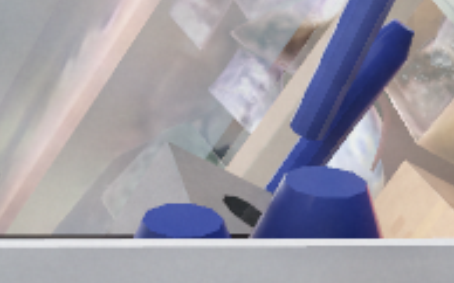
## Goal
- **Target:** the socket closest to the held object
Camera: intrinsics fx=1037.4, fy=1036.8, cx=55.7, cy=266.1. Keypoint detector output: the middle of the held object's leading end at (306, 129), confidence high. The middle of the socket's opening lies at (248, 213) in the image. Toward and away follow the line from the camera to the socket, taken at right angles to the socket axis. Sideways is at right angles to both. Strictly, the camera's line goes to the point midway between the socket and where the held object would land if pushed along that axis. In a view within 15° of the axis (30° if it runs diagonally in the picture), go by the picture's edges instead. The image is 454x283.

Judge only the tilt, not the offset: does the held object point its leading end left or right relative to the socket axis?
Right
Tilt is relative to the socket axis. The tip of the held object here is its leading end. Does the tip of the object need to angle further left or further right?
Further left
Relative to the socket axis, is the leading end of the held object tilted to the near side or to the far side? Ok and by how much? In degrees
Far side, 16 deg
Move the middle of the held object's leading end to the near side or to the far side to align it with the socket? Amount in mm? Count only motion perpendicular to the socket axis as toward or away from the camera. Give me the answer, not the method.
Near side, 3.9 mm
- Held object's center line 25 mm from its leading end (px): (356, 28)
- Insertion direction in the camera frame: [-0.48, 0.76, 0.43]
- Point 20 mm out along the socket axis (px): (301, 140)
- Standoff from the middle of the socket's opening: 21.7 mm
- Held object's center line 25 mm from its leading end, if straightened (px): (377, 30)
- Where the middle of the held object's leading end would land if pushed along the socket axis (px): (250, 208)
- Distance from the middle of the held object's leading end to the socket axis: 3.9 mm
